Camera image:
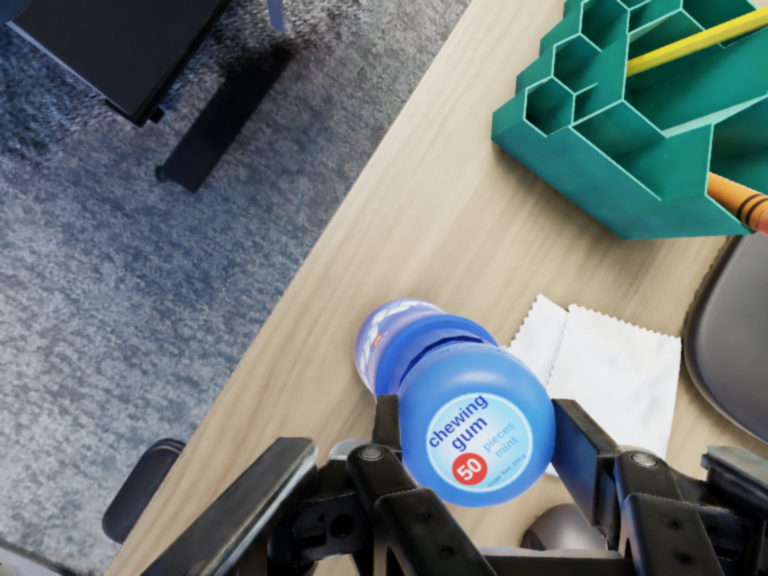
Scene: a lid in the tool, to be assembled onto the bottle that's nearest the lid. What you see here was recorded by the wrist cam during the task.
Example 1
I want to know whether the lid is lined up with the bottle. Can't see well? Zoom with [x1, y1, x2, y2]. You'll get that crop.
[340, 290, 570, 520]
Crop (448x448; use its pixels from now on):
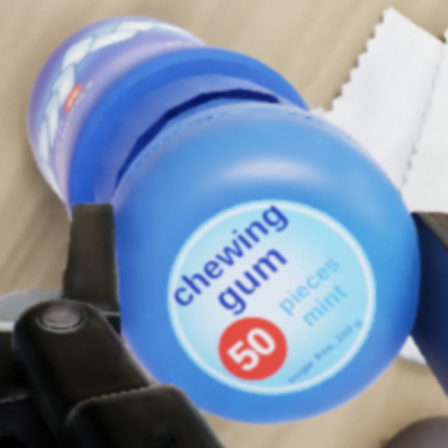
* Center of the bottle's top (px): [233, 209]
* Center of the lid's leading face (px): [252, 245]
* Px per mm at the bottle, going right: 5.1
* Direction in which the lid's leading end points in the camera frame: [0.04, -0.16, 0.99]
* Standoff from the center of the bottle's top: 7 mm
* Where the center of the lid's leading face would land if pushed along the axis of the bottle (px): [240, 233]
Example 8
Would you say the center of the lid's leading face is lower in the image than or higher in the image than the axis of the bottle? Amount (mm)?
5 mm lower
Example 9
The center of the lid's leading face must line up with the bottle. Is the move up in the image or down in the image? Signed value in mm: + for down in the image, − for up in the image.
-5
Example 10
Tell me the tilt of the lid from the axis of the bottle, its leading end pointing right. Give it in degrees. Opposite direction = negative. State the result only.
12
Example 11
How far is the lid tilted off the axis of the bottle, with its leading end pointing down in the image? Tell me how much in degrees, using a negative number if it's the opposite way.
-5
